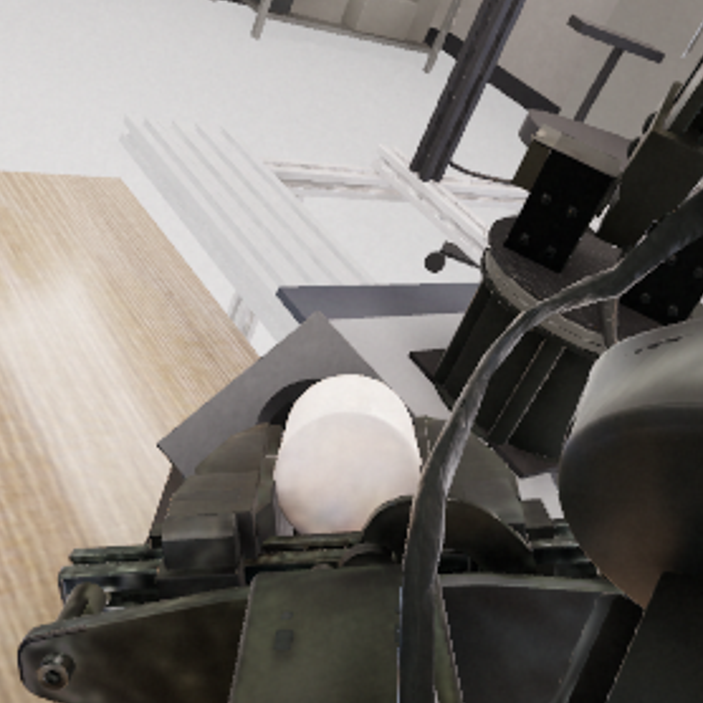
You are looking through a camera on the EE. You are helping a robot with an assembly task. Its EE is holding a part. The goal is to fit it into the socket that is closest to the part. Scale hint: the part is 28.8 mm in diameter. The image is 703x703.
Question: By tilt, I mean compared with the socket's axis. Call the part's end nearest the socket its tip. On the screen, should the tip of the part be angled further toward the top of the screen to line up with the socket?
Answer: No
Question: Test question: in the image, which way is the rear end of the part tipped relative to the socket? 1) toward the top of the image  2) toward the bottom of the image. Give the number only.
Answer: 2
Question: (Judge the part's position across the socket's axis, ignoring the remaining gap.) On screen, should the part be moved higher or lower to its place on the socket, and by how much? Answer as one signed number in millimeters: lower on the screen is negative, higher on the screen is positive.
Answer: +2 mm
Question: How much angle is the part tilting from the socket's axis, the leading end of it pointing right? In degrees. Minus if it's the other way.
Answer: 0
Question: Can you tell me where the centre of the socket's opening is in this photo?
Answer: (315, 438)
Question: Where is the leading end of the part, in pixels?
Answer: (349, 436)
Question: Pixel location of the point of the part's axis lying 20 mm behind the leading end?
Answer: (349, 464)
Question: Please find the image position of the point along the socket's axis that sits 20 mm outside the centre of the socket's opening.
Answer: (311, 420)
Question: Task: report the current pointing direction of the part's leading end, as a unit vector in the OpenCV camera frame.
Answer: [0.02, -0.23, 0.97]
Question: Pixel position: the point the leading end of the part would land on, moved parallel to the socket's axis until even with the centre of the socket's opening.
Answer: (350, 445)
